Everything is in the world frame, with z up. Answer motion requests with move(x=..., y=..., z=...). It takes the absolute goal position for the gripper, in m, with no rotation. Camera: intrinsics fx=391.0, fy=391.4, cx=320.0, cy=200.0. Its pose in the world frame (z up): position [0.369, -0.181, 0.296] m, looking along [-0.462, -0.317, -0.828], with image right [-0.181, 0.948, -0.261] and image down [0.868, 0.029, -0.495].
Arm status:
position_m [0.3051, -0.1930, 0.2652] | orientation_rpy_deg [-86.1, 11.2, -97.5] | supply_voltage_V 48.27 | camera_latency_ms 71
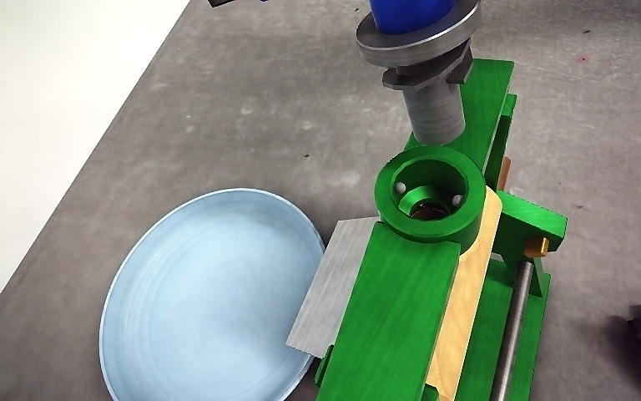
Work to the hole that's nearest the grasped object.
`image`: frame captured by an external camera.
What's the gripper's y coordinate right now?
-0.1930 m
